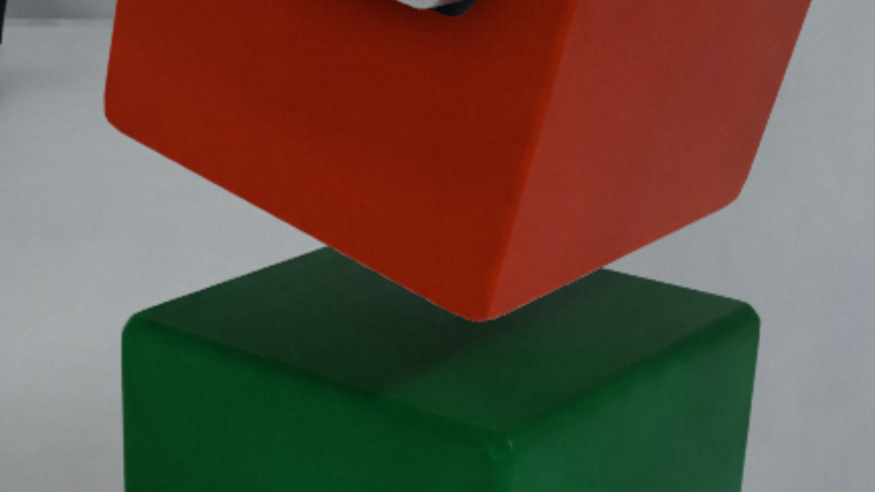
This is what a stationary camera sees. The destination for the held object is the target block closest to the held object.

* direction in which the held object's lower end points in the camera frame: [-0.14, 0.86, 0.49]
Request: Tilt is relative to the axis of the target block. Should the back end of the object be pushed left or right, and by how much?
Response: Left, 11°
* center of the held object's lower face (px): [424, 164]
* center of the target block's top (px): [441, 307]
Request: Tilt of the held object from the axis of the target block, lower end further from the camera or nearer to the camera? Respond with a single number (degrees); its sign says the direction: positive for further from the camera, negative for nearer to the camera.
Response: 9
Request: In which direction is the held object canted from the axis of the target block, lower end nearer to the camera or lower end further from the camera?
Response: further
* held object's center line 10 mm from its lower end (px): [445, 76]
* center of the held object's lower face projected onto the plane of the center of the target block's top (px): [419, 300]
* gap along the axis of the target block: 15.1 mm
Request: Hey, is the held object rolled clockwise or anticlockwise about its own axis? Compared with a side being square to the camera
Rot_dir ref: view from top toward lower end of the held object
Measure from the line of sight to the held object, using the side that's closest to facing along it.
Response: clockwise
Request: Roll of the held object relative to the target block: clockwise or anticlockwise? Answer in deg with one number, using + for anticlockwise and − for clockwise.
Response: 1
